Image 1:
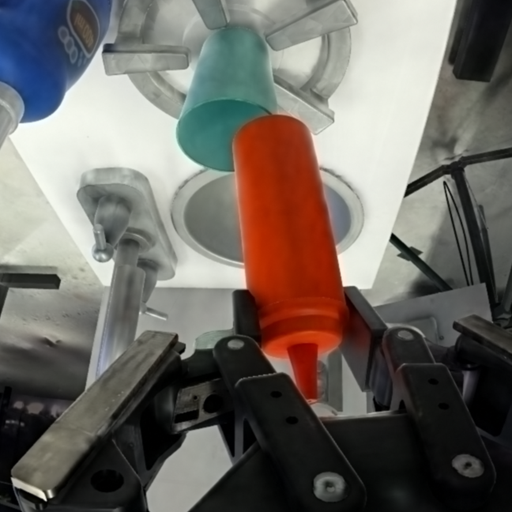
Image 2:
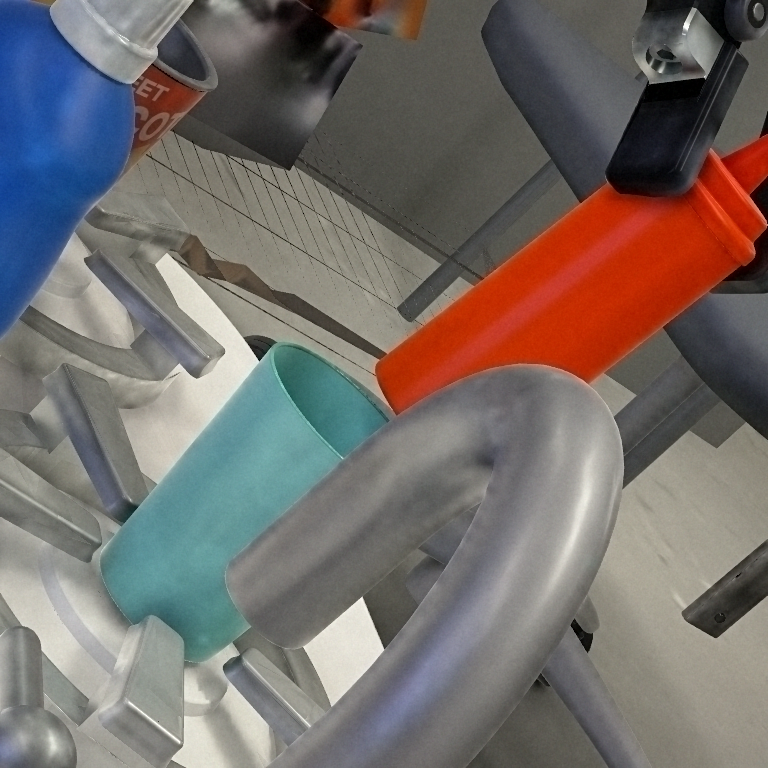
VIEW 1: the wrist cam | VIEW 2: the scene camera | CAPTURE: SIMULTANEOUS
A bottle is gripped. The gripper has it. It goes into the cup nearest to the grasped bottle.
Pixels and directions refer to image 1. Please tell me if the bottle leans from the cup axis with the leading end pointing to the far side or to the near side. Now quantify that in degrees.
0°

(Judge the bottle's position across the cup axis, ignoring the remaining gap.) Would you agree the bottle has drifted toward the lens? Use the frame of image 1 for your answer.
Yes

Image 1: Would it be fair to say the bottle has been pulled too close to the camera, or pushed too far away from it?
pulled

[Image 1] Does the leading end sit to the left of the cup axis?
No

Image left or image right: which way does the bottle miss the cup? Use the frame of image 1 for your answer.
Image right

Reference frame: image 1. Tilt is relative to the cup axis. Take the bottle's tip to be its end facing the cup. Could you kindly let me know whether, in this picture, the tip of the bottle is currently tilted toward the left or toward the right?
The tip is tilted toward the left.

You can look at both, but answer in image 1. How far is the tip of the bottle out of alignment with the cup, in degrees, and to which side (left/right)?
7 degrees, left
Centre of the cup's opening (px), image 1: (229, 137)
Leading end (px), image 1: (272, 142)
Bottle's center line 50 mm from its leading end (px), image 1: (287, 238)
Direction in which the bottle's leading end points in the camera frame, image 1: [-0.05, -0.87, 0.49]
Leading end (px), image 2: (419, 422)
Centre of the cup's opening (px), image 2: (347, 418)
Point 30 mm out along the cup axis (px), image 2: (437, 331)
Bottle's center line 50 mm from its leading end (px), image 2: (585, 293)
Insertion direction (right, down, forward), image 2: [-0.69, 0.67, 0.28]
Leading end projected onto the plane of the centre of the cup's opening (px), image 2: (398, 442)
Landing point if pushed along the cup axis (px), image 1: (272, 130)
